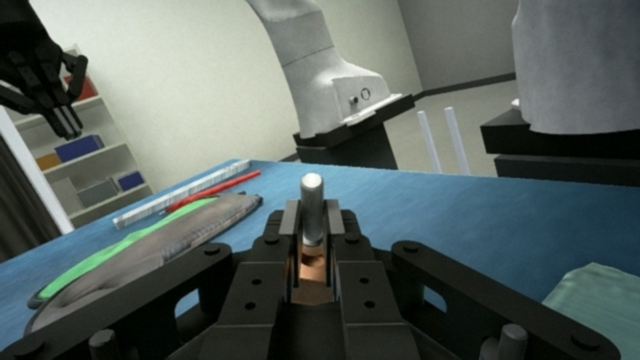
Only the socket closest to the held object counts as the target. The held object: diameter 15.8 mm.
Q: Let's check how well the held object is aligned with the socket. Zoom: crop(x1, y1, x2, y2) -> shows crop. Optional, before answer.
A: crop(230, 120, 380, 270)
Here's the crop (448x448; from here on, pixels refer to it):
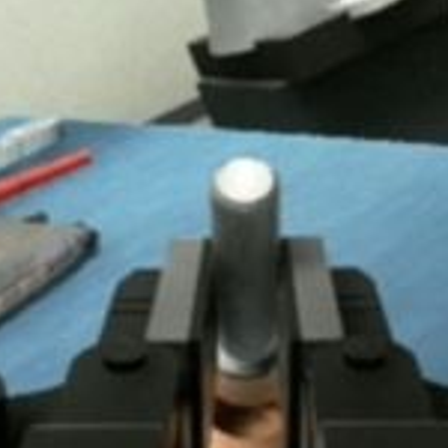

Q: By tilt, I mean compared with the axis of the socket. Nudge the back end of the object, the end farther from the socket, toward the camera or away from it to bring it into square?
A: Away from it

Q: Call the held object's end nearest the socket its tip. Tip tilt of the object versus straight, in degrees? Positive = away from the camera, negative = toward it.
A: +11.9°

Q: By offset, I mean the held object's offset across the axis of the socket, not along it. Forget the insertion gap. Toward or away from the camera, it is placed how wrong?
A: Too far away from the camera

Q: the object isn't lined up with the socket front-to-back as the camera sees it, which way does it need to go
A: forward, toward the camera

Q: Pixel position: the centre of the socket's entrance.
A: (249, 400)

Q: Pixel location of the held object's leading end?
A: (248, 367)

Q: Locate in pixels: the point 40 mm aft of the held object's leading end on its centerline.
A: (245, 223)

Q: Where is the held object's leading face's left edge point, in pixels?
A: (202, 368)

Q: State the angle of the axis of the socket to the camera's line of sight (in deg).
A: 40.8°

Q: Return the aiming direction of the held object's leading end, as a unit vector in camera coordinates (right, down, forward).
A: [0.00, 0.65, 0.76]

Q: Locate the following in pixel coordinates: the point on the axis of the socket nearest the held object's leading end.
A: (249, 376)

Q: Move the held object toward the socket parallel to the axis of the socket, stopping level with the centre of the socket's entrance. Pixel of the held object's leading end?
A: (248, 391)
